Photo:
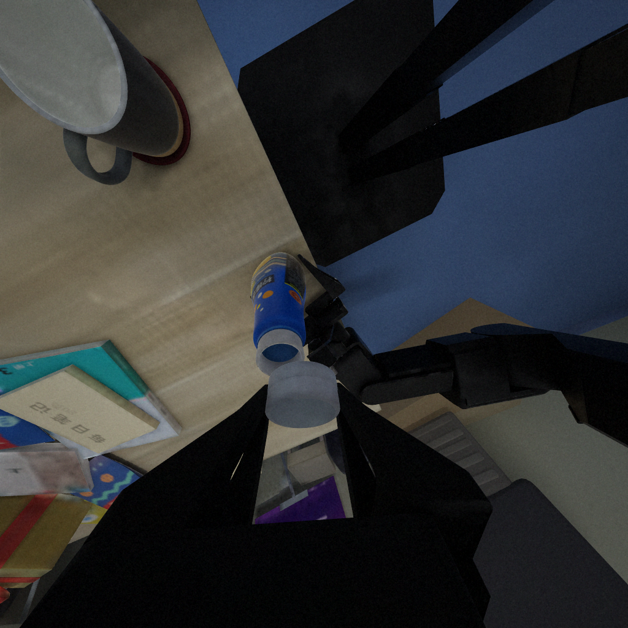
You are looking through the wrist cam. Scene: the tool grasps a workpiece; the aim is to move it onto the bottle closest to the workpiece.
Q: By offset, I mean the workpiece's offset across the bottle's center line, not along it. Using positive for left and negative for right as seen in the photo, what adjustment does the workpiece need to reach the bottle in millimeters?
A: +13.4 mm
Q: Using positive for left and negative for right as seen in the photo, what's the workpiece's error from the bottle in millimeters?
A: -13.4 mm
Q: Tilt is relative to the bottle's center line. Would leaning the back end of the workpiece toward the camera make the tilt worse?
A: No
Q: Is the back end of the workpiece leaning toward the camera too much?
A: No
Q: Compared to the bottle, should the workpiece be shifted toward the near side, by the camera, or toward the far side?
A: Toward the far side, 3.2 mm.
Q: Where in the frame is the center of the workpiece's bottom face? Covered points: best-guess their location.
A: (302, 380)
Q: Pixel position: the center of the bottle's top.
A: (280, 360)
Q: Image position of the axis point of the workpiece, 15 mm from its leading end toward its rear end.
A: (303, 405)
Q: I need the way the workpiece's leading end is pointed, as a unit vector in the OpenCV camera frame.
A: [-0.05, -0.64, 0.77]
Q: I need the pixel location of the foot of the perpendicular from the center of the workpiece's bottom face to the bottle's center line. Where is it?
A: (281, 387)
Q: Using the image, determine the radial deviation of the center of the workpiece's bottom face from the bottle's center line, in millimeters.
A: 13.8
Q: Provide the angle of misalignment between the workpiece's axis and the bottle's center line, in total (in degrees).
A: 12
